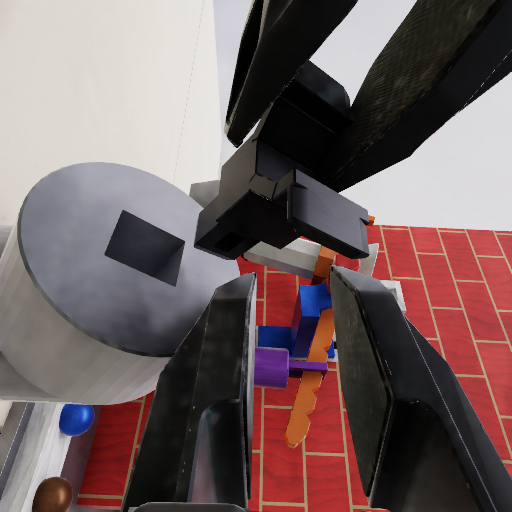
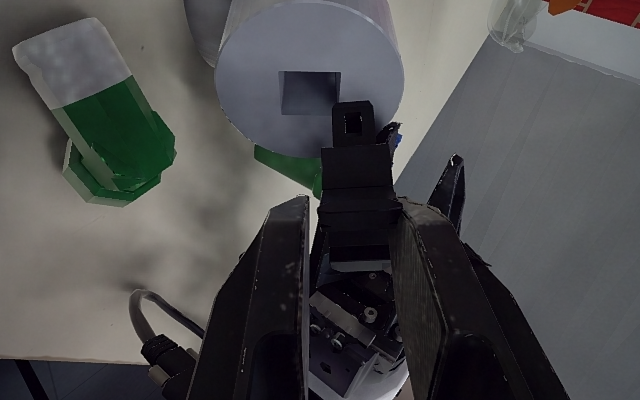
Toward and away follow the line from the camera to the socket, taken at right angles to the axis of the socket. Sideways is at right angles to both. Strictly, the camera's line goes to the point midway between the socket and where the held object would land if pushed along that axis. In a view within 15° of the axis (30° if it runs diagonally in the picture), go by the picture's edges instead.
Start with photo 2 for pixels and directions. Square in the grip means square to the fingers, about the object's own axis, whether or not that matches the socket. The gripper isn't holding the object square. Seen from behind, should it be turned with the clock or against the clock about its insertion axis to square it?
It should be turned with the clock.
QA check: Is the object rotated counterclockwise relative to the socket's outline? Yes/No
Yes
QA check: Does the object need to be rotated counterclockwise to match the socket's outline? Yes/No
No
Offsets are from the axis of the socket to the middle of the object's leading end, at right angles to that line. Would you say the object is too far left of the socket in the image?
No
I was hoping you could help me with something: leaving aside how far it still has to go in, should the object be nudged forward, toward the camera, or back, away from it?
back
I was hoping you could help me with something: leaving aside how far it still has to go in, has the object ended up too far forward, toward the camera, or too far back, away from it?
forward
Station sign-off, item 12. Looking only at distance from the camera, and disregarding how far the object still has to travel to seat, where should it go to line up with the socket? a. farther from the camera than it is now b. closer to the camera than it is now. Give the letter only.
a
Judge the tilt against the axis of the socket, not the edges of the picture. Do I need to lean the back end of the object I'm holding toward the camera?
Yes.
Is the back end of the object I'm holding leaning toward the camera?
No.
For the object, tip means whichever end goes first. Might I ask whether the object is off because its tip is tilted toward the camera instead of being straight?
Yes
